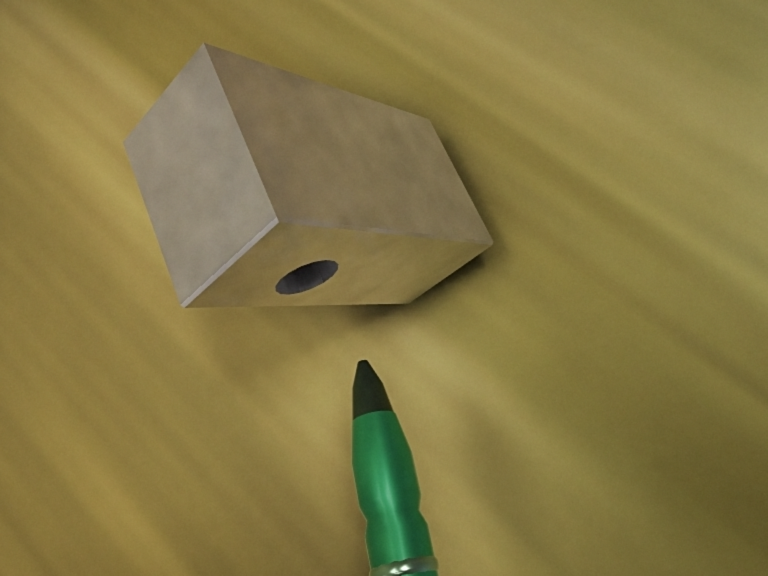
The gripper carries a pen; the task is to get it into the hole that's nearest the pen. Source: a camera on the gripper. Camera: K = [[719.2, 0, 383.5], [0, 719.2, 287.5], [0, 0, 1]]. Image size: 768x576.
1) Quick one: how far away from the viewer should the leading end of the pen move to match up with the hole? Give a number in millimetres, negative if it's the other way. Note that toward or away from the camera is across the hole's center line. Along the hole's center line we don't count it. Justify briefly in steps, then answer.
Leading end at (362, 361), hole at (307, 277)
Gap along the axis ≈ 15.3 mm
Pushed straight in, it lands at (325, 274)
Its miss has a component of 4.3 px away from the viewer
Scale that way ≈ 2.31 px/mm
Offset = 4.3 / 2.31 = 1.9 mm
So: -1.9
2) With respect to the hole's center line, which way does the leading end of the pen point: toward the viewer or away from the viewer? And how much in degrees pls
Away, 8°
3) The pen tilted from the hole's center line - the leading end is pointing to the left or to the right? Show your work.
Leading end at (362, 361)
20 mm back along its center line: (388, 494)
If it were straight, that would be at (416, 487)
The difference has a component of 28.2 px to the left
At about 7.14 px/mm, that's 28.2 / 7.14 = 3.9 mm
Its rear end leans asin(3.9 / 20) = 11° that way, so its leading end points to the right
So: Right
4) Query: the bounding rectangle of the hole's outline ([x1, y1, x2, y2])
[275, 259, 338, 294]
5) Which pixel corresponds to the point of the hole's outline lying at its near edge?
(301, 266)
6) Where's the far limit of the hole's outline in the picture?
(312, 288)
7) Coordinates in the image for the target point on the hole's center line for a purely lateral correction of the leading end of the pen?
(344, 366)
